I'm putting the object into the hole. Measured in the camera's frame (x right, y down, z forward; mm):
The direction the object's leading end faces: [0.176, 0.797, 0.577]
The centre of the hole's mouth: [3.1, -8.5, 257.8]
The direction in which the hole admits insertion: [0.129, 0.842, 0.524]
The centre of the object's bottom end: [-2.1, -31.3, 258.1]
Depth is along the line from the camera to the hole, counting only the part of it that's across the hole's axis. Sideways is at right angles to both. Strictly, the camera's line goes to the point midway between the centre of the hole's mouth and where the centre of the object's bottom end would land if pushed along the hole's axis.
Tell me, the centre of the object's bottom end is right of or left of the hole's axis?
left
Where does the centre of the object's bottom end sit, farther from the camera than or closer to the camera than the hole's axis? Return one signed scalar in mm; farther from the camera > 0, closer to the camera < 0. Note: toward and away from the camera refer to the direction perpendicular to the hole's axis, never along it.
12.5
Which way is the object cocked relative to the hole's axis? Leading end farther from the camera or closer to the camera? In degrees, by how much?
4 degrees farther
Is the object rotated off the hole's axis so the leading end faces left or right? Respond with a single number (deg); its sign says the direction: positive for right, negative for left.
3
